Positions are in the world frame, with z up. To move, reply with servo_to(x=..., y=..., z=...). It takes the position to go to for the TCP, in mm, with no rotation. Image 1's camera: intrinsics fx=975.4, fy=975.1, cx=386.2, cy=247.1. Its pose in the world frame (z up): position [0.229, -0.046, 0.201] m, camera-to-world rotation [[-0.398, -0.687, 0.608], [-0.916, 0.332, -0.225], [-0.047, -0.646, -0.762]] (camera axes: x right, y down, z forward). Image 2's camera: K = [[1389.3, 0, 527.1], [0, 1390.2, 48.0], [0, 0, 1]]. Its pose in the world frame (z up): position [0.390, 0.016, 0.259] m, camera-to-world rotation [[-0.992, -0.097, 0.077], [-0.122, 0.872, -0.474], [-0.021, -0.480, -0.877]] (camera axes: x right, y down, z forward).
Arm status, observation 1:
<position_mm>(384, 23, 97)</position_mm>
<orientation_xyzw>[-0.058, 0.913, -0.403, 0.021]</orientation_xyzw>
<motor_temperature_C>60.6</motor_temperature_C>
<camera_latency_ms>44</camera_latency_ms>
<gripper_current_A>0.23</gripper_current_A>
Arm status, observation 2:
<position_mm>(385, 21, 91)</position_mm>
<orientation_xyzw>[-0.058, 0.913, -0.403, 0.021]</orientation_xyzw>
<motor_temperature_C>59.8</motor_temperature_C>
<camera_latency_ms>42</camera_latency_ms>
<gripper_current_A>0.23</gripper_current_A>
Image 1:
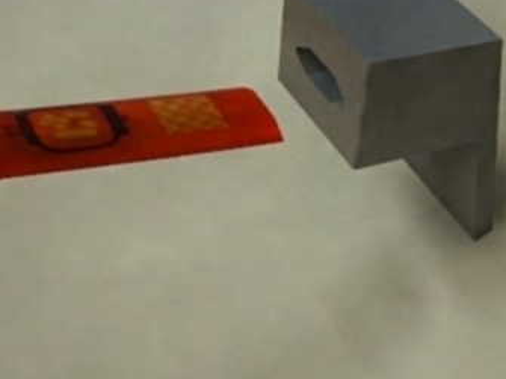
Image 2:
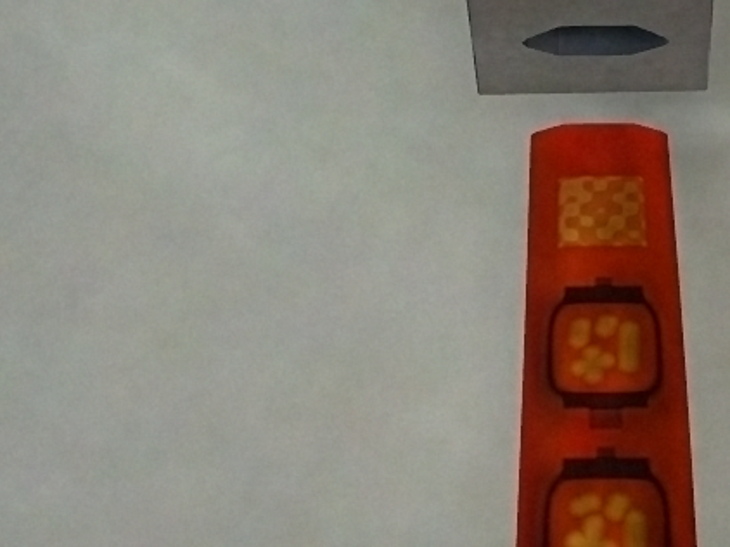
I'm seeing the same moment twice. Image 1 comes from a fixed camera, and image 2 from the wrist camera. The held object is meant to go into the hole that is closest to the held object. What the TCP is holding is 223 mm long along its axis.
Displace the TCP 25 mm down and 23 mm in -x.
servo_to(x=362, y=21, z=66)

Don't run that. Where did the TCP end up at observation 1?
(384, 23, 97)

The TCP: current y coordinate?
21

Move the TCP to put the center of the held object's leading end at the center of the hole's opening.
servo_to(x=387, y=6, z=95)
